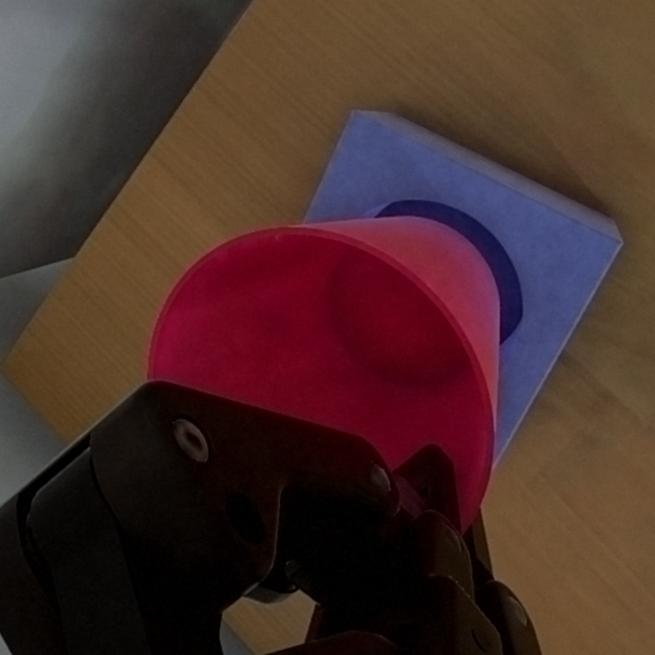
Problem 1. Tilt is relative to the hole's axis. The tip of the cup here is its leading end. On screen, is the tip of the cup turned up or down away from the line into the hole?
up
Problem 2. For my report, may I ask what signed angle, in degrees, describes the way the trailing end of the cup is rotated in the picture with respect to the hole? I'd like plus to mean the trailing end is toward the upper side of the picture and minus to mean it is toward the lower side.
-2°
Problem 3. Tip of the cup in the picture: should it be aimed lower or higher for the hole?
lower
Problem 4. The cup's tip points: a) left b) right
b
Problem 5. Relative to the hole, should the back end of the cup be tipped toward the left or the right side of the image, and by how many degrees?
Toward the right side, 2 degrees
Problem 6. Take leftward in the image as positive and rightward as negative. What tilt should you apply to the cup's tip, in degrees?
2°
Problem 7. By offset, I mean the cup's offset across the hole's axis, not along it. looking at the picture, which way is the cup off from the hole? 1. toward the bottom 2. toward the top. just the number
2
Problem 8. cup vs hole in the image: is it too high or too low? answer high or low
high
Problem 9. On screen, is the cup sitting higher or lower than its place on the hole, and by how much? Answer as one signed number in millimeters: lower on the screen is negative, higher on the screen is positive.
+1 mm
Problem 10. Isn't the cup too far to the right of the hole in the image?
No
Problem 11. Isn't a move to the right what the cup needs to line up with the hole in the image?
Yes
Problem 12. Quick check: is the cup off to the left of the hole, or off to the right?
It's off to the left.
